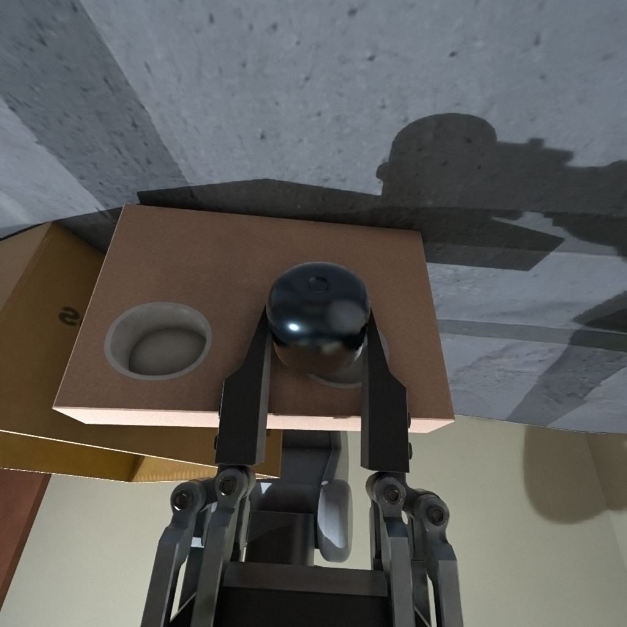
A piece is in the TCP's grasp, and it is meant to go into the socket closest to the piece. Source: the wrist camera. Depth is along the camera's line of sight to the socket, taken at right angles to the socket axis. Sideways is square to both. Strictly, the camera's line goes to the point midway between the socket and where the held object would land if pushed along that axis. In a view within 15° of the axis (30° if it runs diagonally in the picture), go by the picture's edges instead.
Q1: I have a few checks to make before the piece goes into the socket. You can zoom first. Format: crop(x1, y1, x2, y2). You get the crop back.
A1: crop(160, 250, 400, 490)
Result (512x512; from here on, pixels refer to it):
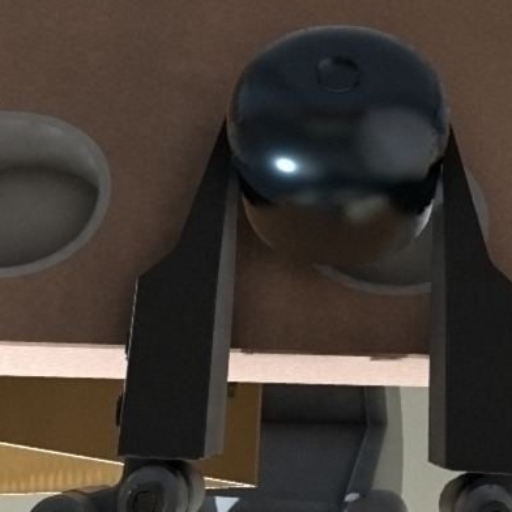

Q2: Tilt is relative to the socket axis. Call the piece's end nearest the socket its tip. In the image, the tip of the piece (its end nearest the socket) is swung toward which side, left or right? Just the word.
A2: right

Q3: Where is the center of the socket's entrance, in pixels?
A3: (389, 210)

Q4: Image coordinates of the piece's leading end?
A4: (338, 191)

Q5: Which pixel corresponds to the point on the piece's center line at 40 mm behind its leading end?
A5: (338, 79)

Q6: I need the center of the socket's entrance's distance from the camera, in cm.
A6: 15.8 cm

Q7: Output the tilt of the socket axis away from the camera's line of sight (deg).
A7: 26 degrees

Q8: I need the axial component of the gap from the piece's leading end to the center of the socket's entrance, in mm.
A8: 7.7 mm

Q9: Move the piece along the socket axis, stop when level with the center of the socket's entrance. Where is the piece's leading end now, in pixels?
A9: (332, 206)

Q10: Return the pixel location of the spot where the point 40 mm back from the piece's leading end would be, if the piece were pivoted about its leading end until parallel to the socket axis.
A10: (375, 83)

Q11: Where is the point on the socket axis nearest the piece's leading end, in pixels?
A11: (397, 196)

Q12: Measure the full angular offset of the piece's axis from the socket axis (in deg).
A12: 8 degrees
